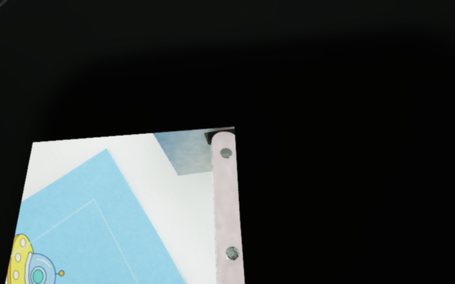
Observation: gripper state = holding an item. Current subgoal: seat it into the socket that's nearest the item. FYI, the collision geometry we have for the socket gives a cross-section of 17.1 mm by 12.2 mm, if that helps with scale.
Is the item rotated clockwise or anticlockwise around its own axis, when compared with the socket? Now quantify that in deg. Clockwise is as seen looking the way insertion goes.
16.4° clockwise
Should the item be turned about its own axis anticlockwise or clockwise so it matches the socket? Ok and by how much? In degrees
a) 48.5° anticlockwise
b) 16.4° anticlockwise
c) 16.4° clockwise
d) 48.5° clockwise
b
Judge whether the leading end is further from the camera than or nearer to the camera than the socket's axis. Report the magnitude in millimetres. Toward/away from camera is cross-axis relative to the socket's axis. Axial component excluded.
2.0 mm nearer
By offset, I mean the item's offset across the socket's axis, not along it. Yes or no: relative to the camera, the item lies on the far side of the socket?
No
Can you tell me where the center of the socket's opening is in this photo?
[223, 136]
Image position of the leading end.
[223, 135]
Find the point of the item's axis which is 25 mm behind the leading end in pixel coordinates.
[226, 182]
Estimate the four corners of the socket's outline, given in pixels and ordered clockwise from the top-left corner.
[203, 132], [239, 127], [242, 140], [208, 145]
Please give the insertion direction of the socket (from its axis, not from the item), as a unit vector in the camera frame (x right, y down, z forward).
[-0.07, -0.86, 0.51]
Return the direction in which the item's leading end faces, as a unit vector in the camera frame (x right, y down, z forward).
[-0.06, -0.86, 0.51]
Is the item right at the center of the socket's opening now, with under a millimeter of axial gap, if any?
yes
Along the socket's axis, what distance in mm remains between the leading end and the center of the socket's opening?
0.3 mm
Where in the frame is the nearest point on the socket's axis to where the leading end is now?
[223, 137]
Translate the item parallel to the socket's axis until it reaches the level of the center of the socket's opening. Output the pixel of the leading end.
[223, 134]
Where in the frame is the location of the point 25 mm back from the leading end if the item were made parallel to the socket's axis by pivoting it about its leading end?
[227, 182]
